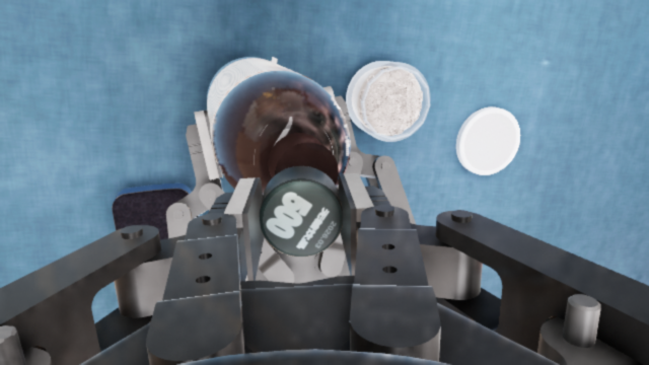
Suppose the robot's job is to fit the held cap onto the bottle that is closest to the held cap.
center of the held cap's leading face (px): (301, 202)
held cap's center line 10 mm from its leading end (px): (301, 213)
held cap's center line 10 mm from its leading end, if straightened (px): (307, 212)
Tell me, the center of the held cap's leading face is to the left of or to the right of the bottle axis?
left
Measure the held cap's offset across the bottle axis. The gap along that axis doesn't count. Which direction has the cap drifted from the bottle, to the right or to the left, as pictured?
It has drifted to the left.
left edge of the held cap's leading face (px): (262, 203)
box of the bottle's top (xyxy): [274, 142, 338, 205]
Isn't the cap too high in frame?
No
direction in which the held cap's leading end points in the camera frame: [-0.05, -0.32, 0.94]
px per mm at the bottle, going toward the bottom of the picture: 2.6
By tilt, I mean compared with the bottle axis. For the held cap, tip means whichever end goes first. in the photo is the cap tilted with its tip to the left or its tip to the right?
right
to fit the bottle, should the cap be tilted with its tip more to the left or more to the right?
left
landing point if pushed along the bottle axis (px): (298, 198)
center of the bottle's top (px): (307, 174)
